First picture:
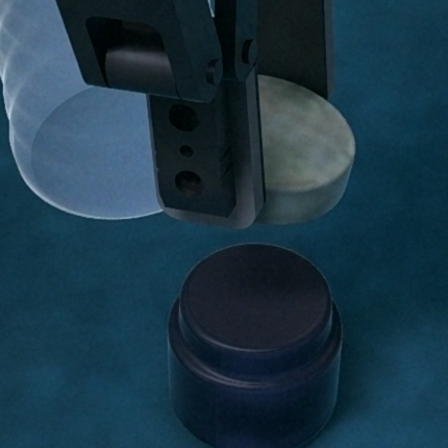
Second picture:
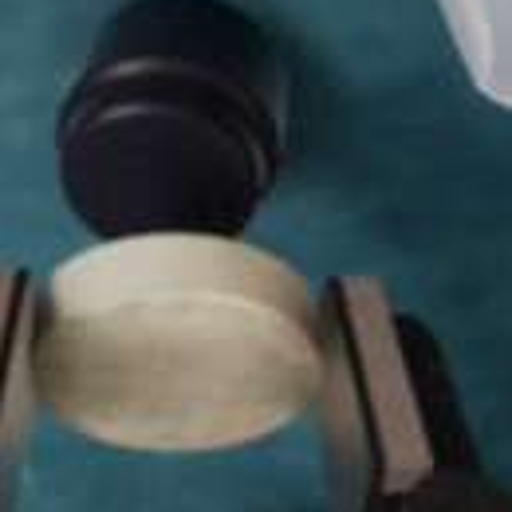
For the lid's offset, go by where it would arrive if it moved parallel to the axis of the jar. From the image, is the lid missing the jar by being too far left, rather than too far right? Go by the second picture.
No

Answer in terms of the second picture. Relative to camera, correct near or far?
Far

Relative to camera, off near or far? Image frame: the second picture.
Near

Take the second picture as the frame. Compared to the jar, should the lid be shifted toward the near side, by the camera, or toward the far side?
Toward the far side, 4.5 mm.

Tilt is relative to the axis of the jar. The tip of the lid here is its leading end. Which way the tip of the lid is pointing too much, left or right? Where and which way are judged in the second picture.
It points too much to the left.

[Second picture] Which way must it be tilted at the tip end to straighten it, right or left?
right

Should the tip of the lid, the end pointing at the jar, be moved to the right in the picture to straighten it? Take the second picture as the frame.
Yes

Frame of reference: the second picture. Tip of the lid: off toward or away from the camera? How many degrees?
Toward, 6°

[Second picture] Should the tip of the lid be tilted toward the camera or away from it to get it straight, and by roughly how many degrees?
Away from the camera, 6°
